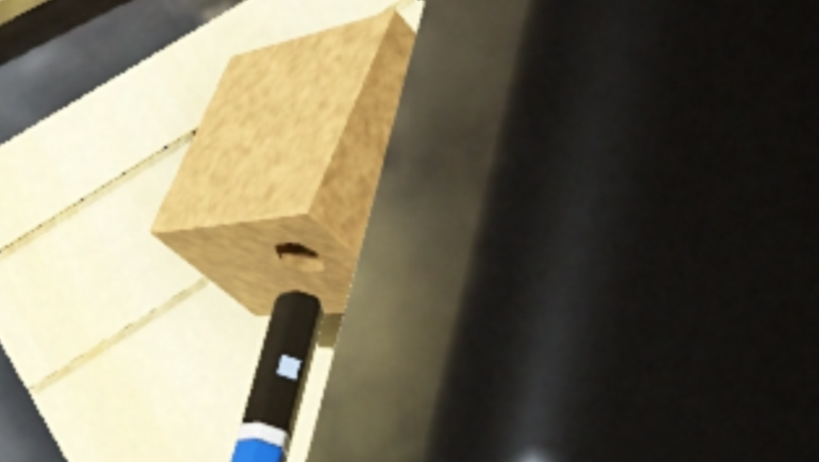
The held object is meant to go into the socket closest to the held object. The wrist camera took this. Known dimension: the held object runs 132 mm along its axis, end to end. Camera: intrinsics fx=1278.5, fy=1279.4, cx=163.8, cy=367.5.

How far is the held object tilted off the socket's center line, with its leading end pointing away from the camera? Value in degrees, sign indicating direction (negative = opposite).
4
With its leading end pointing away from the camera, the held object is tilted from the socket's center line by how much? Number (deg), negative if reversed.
4
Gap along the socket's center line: 8.9 mm
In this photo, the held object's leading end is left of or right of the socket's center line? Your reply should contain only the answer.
Right
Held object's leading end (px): (302, 296)
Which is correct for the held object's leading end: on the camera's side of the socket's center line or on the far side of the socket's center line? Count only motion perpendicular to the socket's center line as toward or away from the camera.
Camera's side
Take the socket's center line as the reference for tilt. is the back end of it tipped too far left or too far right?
right
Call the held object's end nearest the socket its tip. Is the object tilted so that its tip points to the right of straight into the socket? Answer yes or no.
no
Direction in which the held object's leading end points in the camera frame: [0.27, -0.89, 0.36]
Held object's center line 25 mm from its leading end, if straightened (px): (241, 441)
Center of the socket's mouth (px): (299, 257)
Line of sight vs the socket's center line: 66°
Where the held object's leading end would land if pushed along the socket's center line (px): (322, 248)
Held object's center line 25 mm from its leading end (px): (263, 445)
